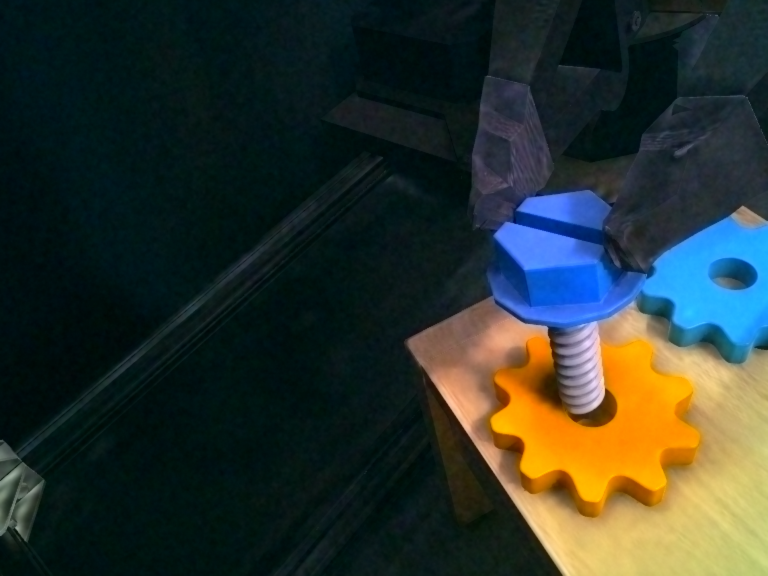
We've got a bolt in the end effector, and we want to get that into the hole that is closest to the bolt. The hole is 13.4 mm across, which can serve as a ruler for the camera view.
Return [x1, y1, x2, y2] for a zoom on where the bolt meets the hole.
[520, 290, 690, 460]
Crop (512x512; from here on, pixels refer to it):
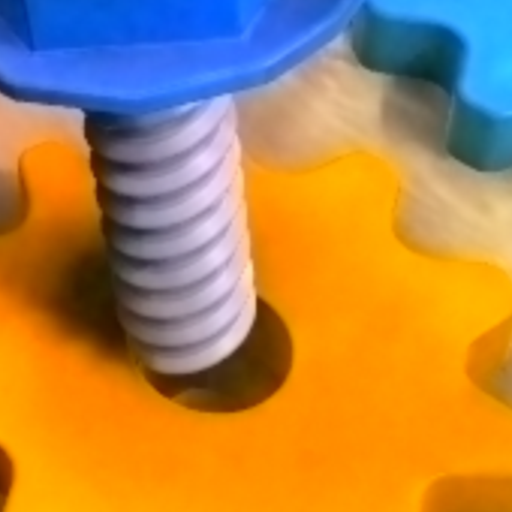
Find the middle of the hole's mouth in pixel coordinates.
[211, 345]
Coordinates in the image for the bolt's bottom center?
[184, 329]
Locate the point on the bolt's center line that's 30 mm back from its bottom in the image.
[151, 103]
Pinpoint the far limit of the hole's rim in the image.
[214, 281]
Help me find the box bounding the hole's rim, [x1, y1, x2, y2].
[133, 281, 291, 411]
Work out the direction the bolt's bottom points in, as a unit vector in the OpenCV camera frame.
[0.29, 0.71, 0.64]
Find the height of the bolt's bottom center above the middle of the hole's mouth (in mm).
1.0 mm
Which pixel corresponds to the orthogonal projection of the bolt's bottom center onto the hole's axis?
[211, 339]
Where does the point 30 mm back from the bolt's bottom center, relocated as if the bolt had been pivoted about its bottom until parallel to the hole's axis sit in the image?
[195, 119]
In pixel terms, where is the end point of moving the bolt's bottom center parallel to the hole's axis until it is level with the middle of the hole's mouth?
[184, 336]
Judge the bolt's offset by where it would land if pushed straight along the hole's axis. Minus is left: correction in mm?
2.3 mm
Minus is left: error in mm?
-2.3 mm
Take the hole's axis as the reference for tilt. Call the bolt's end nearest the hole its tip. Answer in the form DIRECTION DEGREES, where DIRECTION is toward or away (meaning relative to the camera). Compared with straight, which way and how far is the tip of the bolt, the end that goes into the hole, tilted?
toward 3
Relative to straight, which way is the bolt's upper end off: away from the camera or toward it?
Its upper end is off away from the camera.
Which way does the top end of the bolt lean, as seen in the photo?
Left
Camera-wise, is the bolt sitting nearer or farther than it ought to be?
farther
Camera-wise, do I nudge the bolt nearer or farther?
nearer
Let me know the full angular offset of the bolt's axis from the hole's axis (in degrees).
7 deg
